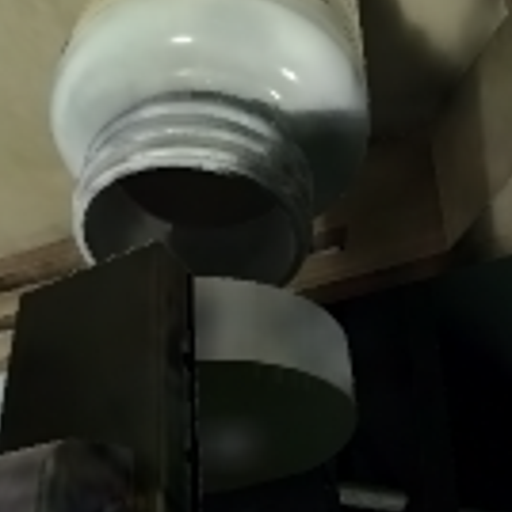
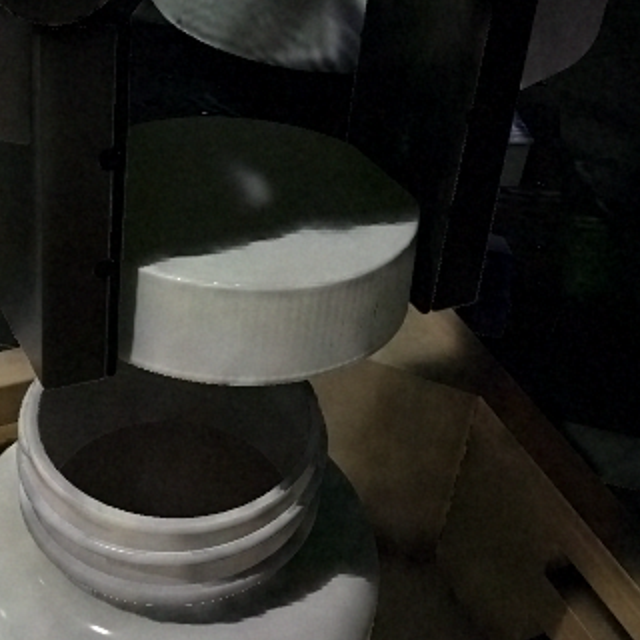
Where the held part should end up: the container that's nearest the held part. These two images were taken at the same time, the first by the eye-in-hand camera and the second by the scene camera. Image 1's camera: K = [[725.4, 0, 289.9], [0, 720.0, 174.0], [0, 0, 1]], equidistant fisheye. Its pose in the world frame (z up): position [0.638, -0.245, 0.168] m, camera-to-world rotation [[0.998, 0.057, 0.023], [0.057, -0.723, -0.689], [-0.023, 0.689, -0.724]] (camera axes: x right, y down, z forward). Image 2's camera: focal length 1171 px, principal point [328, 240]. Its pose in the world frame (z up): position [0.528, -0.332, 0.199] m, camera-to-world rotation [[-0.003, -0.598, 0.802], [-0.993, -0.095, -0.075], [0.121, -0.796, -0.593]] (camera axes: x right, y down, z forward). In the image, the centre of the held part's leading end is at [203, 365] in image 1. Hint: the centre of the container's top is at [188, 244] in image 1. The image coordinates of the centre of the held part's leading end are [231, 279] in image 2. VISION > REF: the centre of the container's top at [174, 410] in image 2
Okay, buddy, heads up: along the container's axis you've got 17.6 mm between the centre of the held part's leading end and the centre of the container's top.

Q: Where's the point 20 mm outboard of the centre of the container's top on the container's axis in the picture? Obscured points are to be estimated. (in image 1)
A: [171, 359]
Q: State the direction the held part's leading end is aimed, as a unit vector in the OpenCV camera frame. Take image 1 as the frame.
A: [-0.11, -0.68, 0.72]
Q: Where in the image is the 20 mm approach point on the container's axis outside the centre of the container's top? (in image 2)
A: [182, 278]
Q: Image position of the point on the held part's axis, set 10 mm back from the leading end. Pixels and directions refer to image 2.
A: [238, 200]
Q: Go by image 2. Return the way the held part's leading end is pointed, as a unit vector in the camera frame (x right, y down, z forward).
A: [-0.11, 0.87, 0.49]
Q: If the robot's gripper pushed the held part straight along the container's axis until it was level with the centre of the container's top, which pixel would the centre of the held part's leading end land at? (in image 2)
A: [221, 392]
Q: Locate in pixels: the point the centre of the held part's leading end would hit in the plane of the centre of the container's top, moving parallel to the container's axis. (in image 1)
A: [214, 268]
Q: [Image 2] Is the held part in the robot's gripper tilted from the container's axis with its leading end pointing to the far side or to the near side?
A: near side
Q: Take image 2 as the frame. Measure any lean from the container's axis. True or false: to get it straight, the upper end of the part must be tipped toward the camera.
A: True
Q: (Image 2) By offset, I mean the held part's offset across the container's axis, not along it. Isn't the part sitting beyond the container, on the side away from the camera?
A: Yes
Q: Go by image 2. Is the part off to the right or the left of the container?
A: It's off to the right.
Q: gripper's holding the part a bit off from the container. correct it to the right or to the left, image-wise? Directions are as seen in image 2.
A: to the left
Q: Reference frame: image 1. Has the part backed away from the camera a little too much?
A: Yes
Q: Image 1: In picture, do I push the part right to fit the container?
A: No
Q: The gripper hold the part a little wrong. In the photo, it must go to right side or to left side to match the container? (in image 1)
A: Left side
